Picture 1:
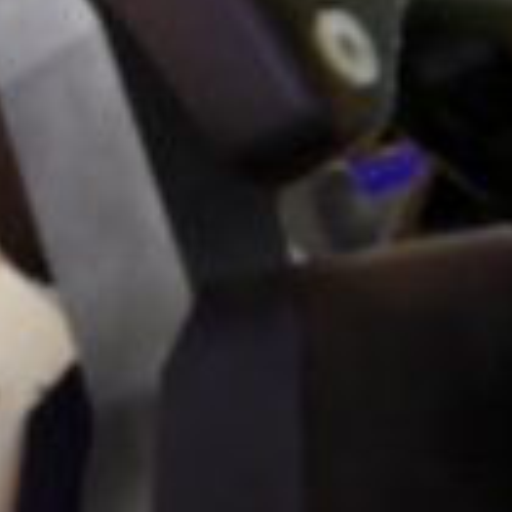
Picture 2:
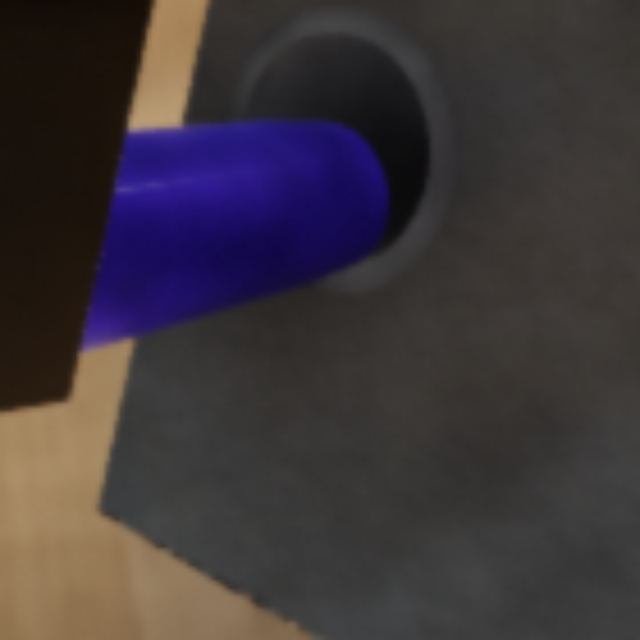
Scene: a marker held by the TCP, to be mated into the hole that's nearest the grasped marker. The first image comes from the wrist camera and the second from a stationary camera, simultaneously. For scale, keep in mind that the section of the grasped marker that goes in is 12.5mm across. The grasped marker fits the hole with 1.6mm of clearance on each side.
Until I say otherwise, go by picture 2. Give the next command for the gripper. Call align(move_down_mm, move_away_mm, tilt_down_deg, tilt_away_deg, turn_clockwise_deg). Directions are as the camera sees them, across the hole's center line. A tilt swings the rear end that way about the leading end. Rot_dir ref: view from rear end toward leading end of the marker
align(-3.0, 4.9, -4, -2, 0)
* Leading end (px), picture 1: (364, 168)
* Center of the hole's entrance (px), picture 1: (349, 213)
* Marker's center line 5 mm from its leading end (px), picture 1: (390, 155)
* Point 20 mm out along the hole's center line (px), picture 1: (449, 166)
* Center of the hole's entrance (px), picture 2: (331, 149)
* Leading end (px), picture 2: (328, 195)
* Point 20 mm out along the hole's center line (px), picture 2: (131, 157)
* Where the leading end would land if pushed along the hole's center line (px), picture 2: (394, 191)
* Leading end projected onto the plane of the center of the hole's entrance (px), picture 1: (330, 185)
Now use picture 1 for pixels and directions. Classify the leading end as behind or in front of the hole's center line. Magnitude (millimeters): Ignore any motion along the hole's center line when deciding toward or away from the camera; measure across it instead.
1.8 mm in front
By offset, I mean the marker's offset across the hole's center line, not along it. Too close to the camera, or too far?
Too close.
